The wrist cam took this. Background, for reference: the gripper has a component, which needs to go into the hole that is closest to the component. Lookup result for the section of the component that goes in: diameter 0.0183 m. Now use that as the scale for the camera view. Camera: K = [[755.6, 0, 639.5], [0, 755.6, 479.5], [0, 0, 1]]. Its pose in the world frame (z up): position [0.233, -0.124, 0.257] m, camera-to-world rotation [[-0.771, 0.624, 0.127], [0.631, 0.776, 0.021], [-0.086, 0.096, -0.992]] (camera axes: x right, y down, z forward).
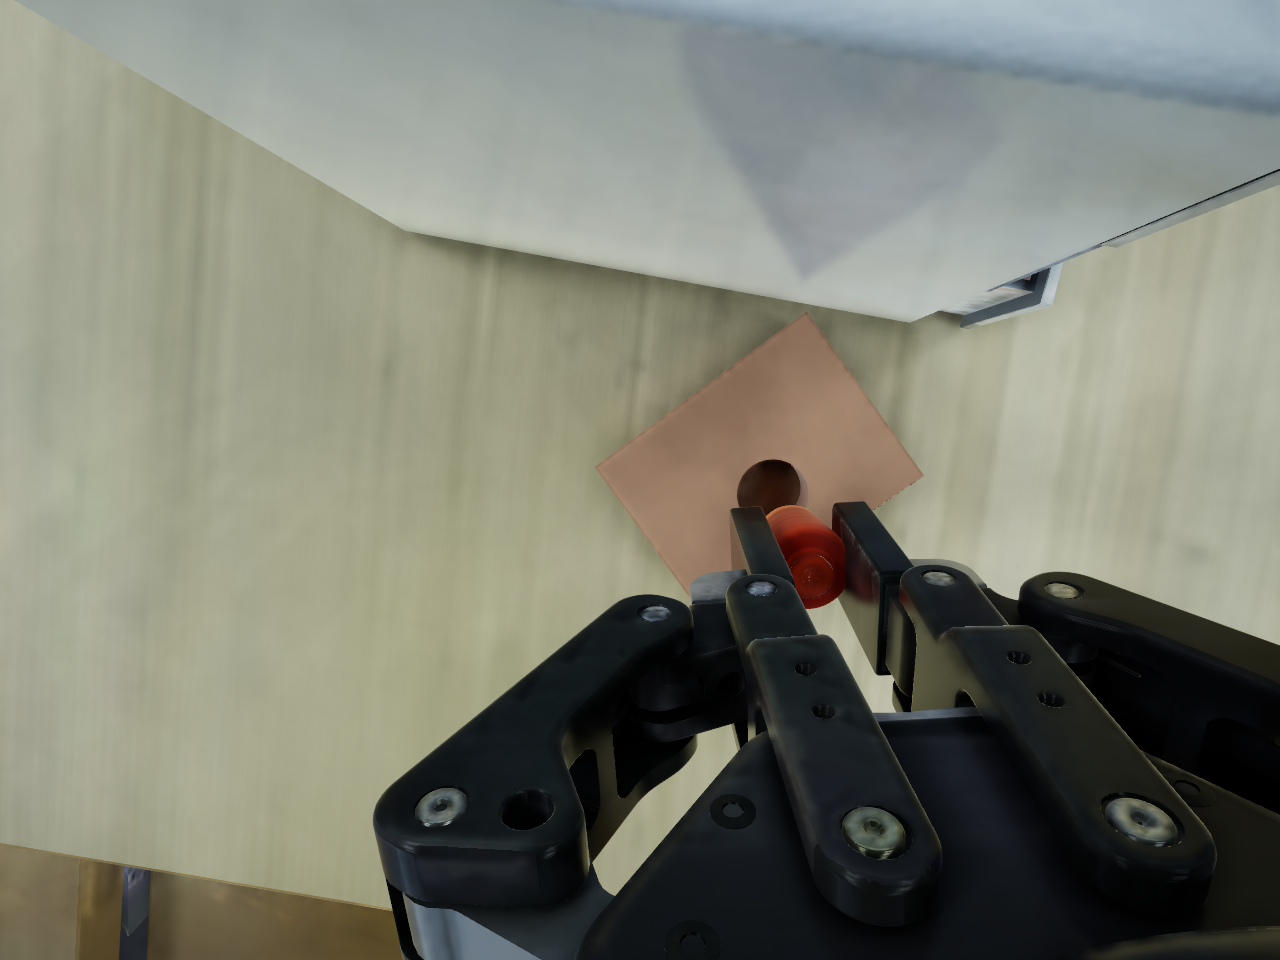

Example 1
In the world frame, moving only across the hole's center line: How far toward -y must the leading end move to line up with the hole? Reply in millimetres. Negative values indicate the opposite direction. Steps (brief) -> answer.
Move to the right ≈ -2.7 mm, along [-0.77, 0.63, 0.00]
Move toward the bottom of the picture ≈ -7.9 mm, along [0.63, 0.77, 0.00]
y: -2.7 × 0.63 + -7.9 × 0.77 = -7.8 mm
Answer: 7.8
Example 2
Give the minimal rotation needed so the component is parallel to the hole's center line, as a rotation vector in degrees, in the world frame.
[9, -3, 0]
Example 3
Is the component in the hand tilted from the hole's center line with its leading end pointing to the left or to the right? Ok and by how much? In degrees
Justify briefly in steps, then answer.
Leading end at (789, 535)
20 mm back along its center line: (805, 563)
If it were straight, that would be at (799, 550)
The difference has a component of 5.6 px to the right
At about 4.62 px/mm, that's 5.6 / 4.62 = 1.2 mm
Its back end leans asin(1.2 / 20) = 3° that way, so its leading end points to the left
Answer: left, 3°
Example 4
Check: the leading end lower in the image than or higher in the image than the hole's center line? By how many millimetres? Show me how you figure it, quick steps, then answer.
Leading end at (789, 535), hole at (772, 494)
Gap along the axis ≈ 18.0 mm
Pushed straight in, it lands at (782, 524)
Its miss has a component of 29.3 px toward the bottom of the picture
Scale that way ≈ 3.69 px/mm
Offset = 29.3 / 3.69 = 7.9 mm
Answer: lower, 7.9 mm
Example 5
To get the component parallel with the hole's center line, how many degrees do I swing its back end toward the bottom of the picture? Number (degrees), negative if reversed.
-8
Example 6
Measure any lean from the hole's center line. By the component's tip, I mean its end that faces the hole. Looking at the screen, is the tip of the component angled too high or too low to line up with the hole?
Too high
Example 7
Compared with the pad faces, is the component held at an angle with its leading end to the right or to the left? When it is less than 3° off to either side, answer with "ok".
ok
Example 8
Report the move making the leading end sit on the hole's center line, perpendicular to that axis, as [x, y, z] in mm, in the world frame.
[-2.9, -7.9, 0.0]
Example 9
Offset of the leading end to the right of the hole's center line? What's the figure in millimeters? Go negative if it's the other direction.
2.7
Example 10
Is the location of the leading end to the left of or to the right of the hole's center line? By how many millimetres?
right, 2.7 mm
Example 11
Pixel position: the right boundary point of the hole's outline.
(808, 494)
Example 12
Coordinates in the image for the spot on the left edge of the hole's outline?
(737, 494)
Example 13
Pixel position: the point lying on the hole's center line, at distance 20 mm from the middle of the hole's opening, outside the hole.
(779, 504)
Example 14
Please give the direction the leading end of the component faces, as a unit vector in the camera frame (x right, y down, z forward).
[0.02, -0.24, 0.97]
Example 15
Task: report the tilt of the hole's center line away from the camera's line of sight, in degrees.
8°
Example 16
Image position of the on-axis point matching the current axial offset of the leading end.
(779, 503)
